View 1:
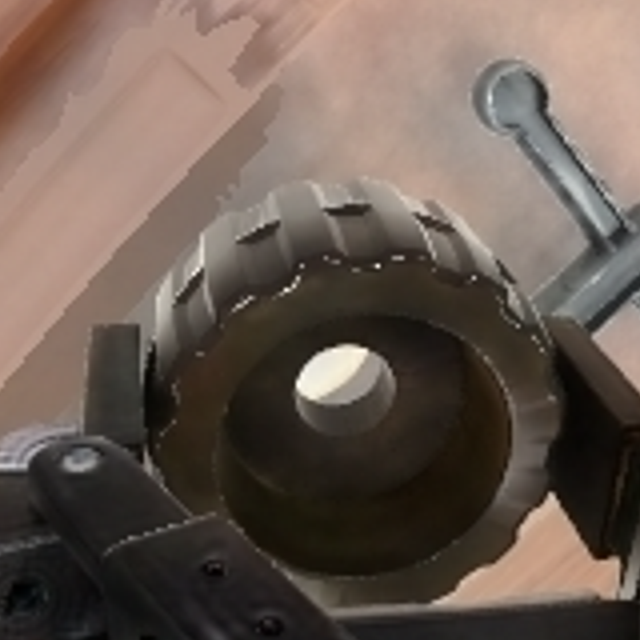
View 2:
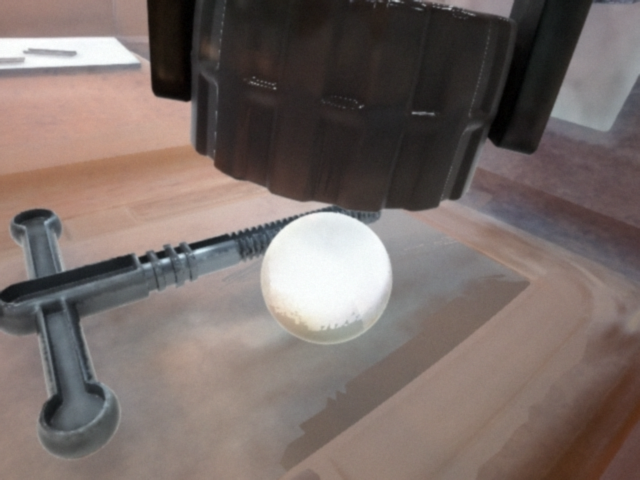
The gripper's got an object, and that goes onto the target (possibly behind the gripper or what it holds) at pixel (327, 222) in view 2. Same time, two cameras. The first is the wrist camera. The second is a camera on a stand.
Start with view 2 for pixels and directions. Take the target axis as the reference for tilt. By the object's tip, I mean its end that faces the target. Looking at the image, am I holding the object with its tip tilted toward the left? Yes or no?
Yes
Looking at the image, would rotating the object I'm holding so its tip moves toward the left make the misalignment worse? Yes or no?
Yes
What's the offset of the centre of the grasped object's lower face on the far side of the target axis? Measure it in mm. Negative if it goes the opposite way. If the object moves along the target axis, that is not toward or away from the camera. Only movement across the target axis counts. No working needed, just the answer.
-3.9
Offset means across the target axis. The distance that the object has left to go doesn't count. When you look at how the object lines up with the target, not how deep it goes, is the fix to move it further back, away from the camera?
Yes
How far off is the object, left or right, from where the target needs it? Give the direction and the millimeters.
0.8 mm right
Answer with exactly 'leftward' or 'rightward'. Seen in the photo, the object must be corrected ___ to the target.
leftward
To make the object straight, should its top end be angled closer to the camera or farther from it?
It should be angled closer to the camera.
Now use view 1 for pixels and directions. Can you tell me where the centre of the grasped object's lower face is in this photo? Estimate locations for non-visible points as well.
(334, 360)
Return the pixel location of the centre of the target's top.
(308, 340)
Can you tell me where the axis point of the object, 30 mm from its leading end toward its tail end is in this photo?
(363, 449)
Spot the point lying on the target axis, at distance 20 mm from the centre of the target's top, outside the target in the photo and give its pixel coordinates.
(339, 379)
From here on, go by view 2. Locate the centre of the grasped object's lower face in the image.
(332, 150)
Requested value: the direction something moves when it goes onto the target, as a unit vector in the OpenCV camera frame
[-0.01, 0.84, 0.54]
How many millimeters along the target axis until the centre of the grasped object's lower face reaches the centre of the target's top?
20.8 mm
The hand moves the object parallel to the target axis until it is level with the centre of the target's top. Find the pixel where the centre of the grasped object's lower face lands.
(330, 229)
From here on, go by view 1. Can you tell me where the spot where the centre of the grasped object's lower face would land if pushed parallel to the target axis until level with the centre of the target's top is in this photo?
(302, 320)
